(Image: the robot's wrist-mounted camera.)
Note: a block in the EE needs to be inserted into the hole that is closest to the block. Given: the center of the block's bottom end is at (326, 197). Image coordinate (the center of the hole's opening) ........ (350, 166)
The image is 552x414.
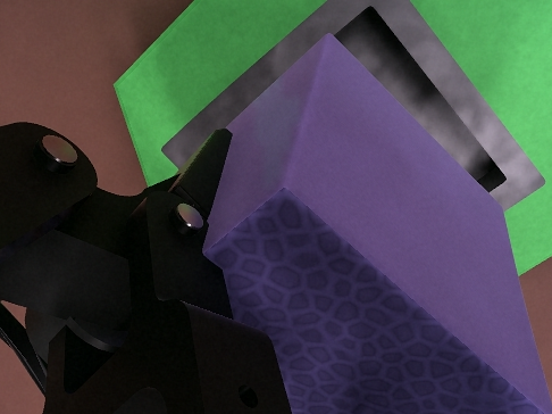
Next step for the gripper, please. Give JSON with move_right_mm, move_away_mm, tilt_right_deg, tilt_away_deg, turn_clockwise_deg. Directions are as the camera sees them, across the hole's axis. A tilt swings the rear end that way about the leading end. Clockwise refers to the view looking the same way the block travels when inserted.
{"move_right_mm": 6.2, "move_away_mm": 0.3, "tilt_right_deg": 4, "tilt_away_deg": -11, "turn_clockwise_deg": 4}
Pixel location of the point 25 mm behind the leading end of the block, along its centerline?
(315, 262)
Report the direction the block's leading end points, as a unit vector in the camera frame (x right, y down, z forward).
[0.15, -0.59, 0.79]
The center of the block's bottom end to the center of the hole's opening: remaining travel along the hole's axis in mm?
23.3 mm
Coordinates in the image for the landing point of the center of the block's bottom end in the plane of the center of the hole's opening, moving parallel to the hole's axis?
(328, 165)
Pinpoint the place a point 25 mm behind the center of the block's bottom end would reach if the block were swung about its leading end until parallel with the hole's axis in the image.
(323, 244)
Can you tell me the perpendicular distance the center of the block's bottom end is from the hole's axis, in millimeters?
6.2
